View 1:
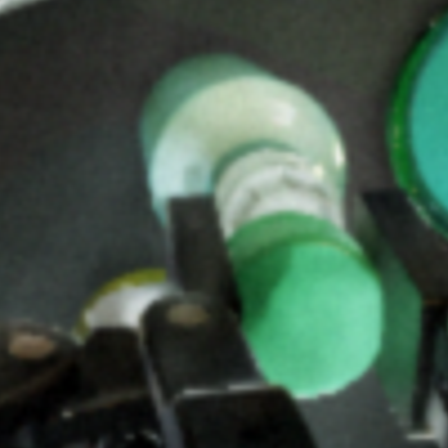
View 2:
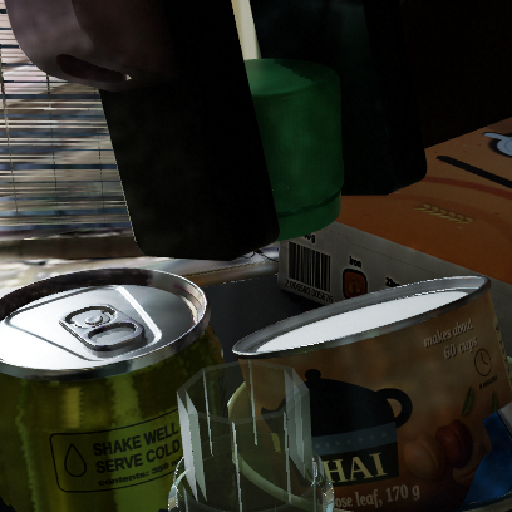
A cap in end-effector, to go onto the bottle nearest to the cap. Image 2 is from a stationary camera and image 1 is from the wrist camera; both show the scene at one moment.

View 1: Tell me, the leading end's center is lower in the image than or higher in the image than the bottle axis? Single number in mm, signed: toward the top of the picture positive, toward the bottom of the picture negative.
-0.9
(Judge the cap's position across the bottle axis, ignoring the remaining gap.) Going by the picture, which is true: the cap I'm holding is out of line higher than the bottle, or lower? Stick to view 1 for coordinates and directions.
lower
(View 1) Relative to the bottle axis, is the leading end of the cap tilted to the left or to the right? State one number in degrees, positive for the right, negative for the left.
0
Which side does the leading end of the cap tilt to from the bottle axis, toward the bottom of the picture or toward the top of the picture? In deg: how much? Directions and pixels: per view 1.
Down, 1°
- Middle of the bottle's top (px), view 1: (293, 240)
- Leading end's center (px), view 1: (284, 285)
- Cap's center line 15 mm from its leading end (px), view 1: (300, 310)
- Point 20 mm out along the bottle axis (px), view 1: (313, 268)
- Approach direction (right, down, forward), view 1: [0.00, -0.27, 0.96]
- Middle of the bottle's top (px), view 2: (242, 390)
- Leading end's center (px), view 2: (255, 212)
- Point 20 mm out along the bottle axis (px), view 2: (232, 269)
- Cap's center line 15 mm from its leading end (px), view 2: (250, 110)
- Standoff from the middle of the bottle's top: 26.9 mm
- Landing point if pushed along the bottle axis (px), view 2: (267, 374)
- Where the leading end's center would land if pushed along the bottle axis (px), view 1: (261, 245)
